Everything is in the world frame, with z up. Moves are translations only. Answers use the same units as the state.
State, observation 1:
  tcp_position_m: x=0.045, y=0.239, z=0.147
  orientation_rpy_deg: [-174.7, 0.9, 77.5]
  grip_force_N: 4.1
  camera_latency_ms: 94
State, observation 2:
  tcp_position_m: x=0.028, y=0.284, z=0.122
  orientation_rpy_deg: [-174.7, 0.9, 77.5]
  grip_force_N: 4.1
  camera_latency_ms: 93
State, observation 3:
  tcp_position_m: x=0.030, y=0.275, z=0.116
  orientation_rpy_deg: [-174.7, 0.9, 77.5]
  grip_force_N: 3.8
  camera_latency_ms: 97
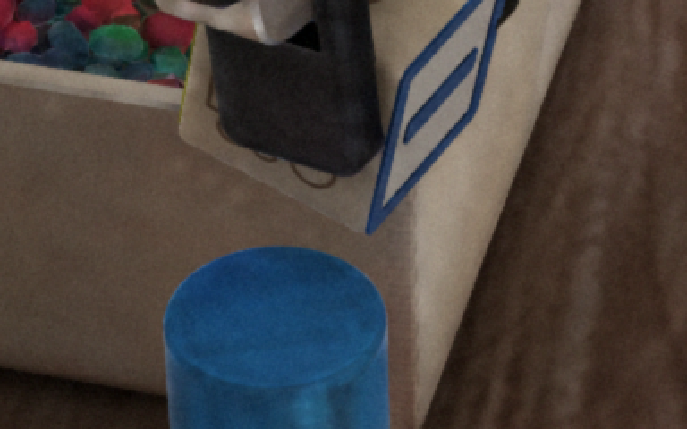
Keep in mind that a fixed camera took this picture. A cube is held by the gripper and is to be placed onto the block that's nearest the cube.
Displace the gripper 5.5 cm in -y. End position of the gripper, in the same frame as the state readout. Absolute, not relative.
x=0.030, y=0.220, z=0.116
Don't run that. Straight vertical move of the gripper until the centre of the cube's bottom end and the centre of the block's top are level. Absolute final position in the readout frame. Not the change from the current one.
x=0.030, y=0.275, z=0.101
